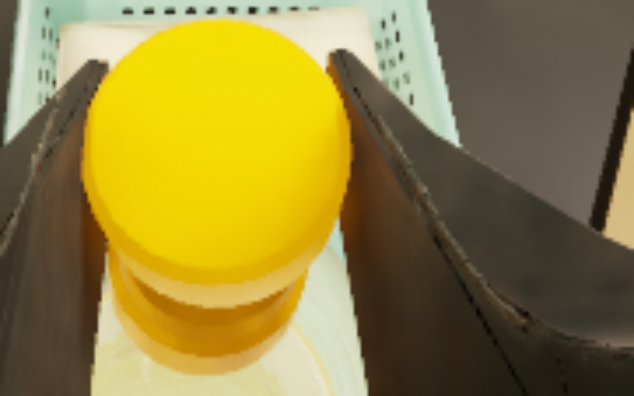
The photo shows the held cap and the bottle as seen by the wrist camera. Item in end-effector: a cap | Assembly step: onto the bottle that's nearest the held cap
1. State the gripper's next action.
Swing the cap's top 4° right and 9° farther from the camera, pivoting on its bottom. Then guide it straight on.
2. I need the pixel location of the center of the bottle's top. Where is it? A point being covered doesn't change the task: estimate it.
(211, 230)
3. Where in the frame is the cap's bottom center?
(219, 175)
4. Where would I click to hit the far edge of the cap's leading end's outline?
(235, 60)
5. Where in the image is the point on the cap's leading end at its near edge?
(201, 307)
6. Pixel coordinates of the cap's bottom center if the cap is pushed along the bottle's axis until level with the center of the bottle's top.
(211, 232)
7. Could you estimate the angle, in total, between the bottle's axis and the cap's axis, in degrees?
10
